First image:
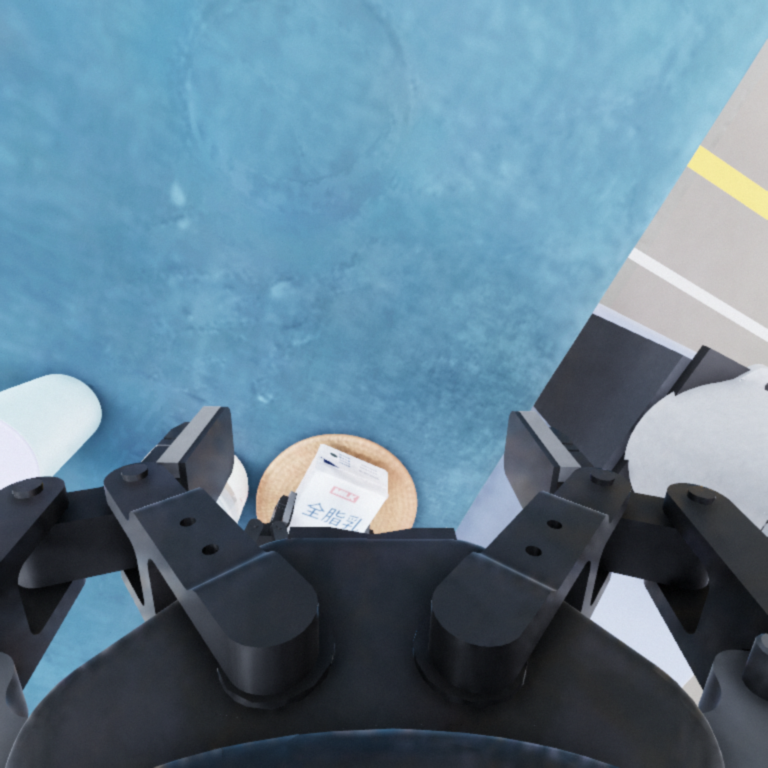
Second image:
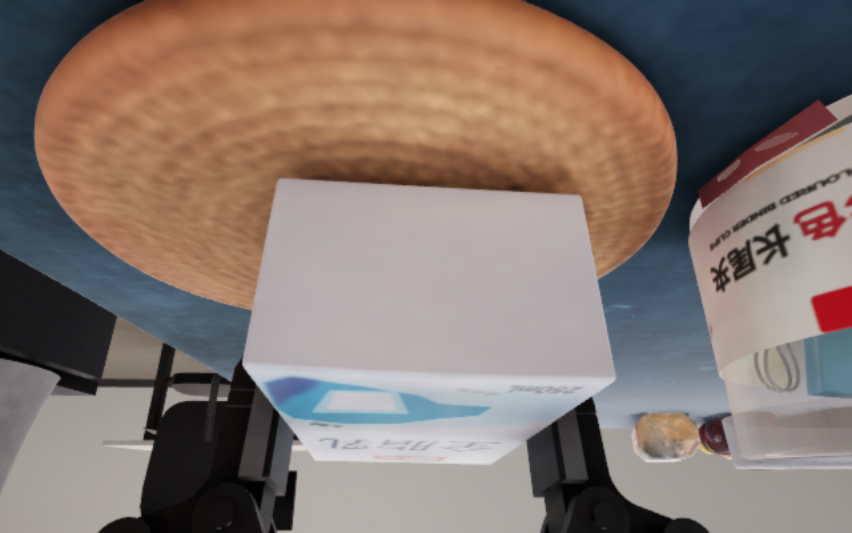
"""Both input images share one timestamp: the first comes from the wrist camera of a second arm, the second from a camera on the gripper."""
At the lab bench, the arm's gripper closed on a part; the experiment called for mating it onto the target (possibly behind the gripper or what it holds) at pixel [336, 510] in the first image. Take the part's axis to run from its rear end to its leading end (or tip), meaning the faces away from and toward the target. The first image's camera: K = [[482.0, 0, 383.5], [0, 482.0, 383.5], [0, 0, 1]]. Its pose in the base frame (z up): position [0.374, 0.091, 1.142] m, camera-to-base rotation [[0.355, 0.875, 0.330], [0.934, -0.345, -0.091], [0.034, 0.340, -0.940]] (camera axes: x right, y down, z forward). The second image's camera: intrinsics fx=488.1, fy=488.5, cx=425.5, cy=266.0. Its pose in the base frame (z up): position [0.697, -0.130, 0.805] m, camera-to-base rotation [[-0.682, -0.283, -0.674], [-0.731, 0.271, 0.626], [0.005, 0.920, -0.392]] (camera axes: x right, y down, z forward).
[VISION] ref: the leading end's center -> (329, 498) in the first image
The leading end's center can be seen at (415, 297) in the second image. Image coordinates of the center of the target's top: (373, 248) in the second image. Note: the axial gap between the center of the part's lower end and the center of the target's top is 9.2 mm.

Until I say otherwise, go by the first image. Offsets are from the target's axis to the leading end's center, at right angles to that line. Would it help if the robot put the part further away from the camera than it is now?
Yes
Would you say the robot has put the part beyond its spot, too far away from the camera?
No
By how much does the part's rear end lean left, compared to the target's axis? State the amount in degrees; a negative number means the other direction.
1.4
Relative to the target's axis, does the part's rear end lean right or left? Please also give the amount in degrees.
1.4 deg left
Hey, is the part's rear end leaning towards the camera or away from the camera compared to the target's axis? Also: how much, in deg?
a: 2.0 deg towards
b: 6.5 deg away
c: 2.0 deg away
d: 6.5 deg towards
b
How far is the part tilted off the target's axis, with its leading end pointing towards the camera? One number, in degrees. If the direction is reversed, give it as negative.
6.5
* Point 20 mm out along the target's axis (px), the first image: (335, 523)
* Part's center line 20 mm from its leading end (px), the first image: (327, 513)
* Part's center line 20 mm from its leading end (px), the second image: (415, 362)
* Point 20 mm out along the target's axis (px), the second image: (370, 317)
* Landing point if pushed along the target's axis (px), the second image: (415, 269)
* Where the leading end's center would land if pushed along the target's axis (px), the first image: (330, 493)
